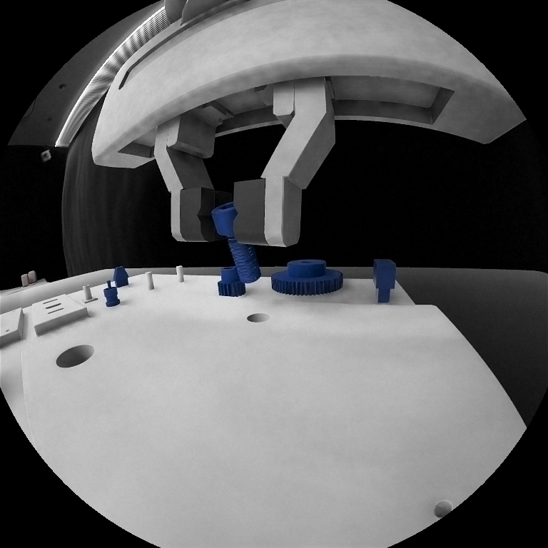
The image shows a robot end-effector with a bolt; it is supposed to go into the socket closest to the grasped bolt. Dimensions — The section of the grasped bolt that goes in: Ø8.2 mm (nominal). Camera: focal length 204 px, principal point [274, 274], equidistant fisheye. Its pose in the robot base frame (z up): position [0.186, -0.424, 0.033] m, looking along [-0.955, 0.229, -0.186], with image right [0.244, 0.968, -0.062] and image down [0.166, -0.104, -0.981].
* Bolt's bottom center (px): [250, 276]
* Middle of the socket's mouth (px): [258, 317]
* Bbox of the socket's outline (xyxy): [247, 312, 270, 321]
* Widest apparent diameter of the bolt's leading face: 22 px
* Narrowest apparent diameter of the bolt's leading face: 11 px
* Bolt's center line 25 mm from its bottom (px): [232, 213]
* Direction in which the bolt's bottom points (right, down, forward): [0.19, 0.83, 0.53]
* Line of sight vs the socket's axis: 68°
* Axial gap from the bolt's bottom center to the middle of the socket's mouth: 16.0 mm
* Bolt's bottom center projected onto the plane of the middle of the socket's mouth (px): [254, 316]
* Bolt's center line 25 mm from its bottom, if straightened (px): [245, 210]
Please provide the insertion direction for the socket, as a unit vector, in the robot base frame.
[0.00, 0.00, -1.00]
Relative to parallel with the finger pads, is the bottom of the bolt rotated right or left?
Right
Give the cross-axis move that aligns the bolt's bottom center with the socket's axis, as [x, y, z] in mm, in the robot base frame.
[1.5, 1.5, 0.0]
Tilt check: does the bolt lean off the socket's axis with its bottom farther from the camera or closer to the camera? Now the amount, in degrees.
Farther, 21°
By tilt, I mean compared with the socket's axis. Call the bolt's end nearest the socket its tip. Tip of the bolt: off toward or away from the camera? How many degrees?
Away, 21°
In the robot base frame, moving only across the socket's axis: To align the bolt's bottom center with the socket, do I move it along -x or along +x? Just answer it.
+x
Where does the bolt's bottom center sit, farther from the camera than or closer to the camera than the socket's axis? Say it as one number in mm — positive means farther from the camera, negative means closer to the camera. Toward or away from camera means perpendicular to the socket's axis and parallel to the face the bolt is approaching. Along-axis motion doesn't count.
1.3
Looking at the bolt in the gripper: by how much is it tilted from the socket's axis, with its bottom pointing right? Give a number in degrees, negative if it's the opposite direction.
10
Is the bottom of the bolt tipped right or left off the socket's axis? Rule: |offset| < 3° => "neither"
Right
